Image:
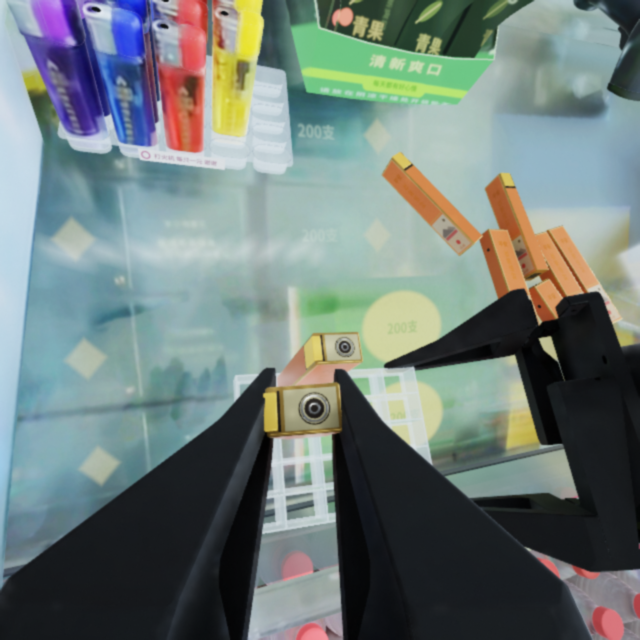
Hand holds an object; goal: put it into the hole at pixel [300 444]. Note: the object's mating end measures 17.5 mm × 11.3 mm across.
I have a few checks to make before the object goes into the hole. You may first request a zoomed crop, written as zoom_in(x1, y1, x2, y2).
zoom_in(220, 340, 400, 520)
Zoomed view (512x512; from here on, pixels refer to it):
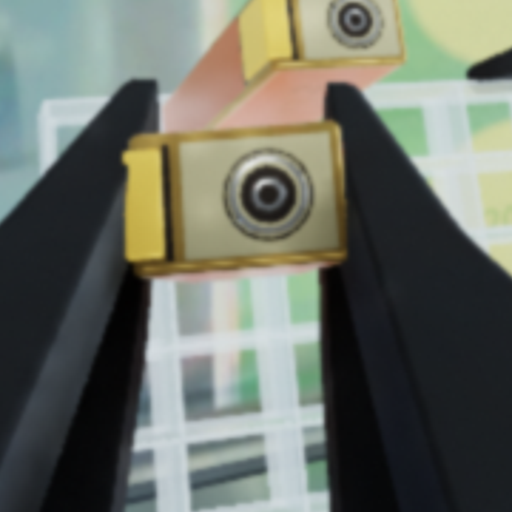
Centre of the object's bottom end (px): (243, 239)
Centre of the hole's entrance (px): (230, 297)
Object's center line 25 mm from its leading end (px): (242, 231)
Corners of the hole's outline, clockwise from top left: (173, 262), (279, 252), (287, 332), (179, 344)
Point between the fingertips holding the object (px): (241, 126)
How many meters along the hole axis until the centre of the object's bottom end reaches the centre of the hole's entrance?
Can't tell exactly from nearly end-on: about 0.0080 to 0.0290 m. A side view would settle it.
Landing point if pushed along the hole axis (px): (208, 255)
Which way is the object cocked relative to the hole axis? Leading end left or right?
Right
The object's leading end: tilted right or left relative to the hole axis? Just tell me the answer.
Right
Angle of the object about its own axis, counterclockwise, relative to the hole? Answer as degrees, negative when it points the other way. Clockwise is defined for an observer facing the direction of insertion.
-1
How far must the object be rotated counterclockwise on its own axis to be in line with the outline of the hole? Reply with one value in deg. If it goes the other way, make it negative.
1
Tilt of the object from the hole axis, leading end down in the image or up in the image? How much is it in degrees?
4° up
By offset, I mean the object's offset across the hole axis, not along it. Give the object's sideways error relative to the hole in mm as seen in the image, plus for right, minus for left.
-3.9 mm
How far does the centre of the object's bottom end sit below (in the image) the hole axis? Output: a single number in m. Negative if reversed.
-0.0067
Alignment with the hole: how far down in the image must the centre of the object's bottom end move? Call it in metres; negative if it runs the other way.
0.0067
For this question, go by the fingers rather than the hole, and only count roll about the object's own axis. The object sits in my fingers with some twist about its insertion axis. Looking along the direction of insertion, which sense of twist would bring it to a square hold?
Clockwise
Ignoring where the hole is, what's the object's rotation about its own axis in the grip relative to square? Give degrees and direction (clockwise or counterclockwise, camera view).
6° counterclockwise
